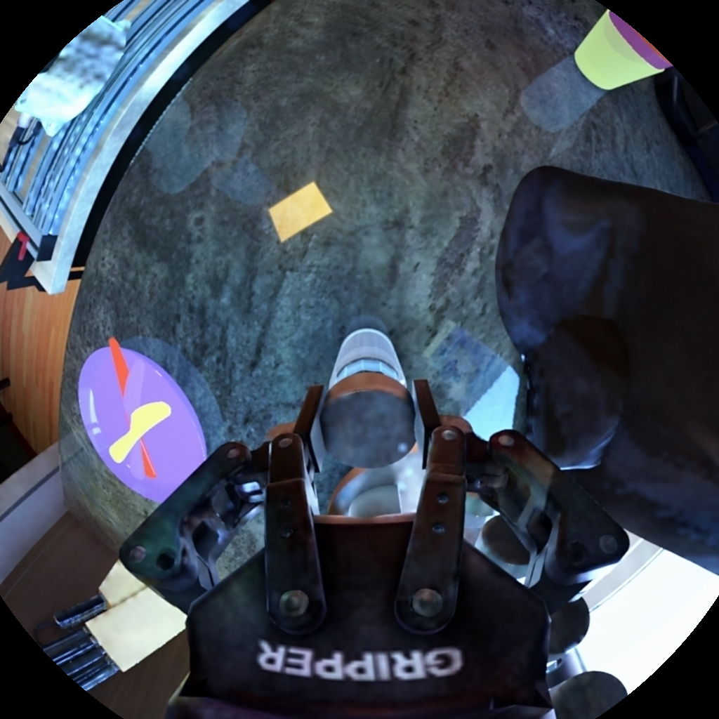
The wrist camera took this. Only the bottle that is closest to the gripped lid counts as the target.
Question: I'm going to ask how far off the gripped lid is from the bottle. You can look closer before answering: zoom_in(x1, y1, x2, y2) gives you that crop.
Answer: zoom_in(260, 320, 430, 490)
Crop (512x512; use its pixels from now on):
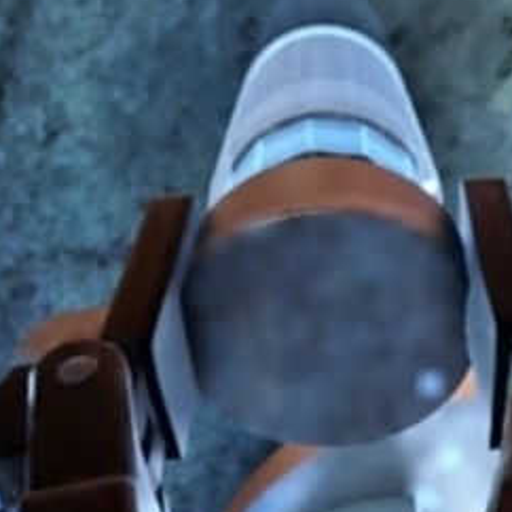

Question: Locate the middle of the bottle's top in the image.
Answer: [326, 247]

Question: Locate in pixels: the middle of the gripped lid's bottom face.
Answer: [328, 279]

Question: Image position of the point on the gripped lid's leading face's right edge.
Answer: [467, 277]

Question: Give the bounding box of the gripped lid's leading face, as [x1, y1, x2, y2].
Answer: [189, 154, 467, 384]

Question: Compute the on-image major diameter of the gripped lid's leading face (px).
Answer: 278 px

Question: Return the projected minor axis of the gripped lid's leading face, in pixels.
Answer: 229 px

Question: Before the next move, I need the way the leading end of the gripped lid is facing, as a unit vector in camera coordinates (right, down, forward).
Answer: [0.04, -0.41, 0.91]

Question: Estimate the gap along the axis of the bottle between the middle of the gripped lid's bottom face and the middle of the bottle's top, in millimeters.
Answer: 12 mm

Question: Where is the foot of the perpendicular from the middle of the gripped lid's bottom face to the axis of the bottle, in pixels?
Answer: [326, 279]

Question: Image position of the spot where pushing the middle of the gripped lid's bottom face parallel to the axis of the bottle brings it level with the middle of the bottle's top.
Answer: [327, 247]

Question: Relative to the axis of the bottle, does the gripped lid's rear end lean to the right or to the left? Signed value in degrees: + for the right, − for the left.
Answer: -1

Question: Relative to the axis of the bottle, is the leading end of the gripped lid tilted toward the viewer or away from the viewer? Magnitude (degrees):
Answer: toward, 8°

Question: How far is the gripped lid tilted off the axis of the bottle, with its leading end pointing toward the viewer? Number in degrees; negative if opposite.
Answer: 8
